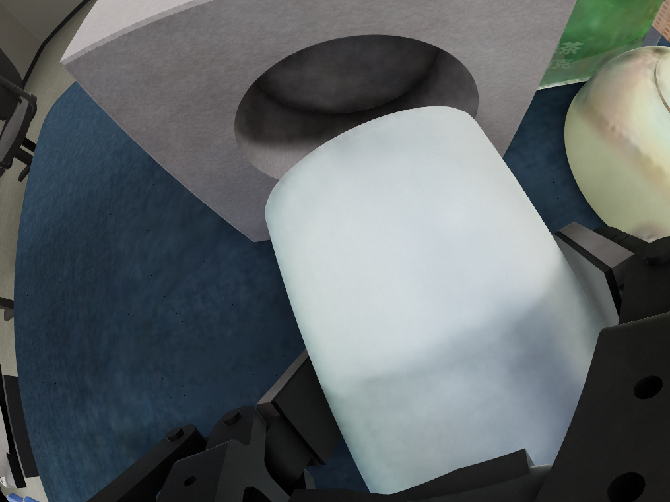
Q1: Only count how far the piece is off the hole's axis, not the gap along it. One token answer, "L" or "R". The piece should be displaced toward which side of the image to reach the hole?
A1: L
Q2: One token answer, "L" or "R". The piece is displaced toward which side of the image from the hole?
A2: R
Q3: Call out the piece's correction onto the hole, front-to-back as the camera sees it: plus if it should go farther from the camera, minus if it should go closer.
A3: -5.1 mm
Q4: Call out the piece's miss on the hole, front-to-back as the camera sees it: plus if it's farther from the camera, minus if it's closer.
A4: +5.1 mm
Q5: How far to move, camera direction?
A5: 5.1 mm toward the camera.
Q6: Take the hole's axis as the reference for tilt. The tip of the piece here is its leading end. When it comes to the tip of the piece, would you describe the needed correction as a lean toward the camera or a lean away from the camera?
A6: Away
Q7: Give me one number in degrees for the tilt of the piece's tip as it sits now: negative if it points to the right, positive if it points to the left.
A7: +14°
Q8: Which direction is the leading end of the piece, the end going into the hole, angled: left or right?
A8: left
